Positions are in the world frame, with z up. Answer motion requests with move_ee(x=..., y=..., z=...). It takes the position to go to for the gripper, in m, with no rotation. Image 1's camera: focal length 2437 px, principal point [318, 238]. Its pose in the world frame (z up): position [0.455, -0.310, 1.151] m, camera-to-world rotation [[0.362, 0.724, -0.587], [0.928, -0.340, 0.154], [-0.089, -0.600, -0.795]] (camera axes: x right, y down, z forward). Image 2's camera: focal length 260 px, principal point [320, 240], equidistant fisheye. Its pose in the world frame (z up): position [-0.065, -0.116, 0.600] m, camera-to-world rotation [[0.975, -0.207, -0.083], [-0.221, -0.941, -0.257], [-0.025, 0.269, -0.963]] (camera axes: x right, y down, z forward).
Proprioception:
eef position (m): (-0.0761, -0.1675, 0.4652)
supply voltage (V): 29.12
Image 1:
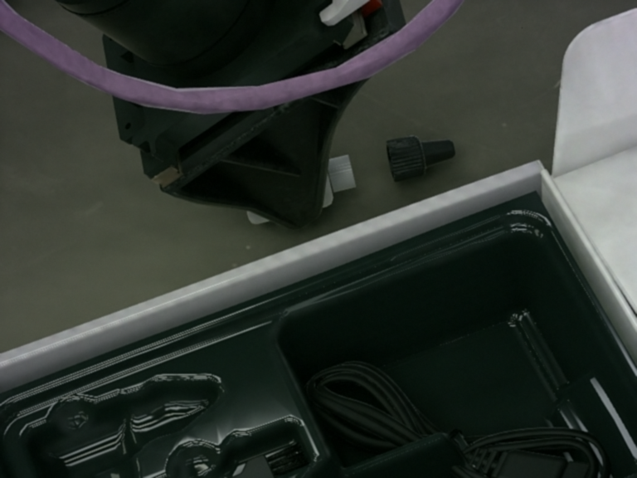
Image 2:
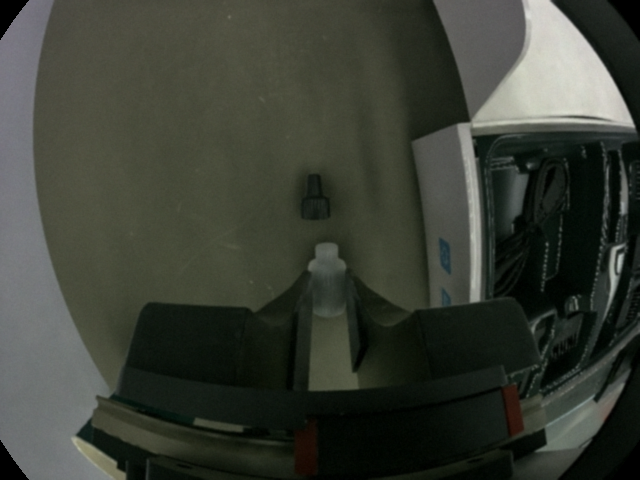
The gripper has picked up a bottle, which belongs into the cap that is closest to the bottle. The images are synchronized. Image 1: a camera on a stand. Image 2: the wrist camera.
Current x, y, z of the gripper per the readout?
(-0.0761, -0.1675, 0.4652)
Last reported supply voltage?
29.12 V
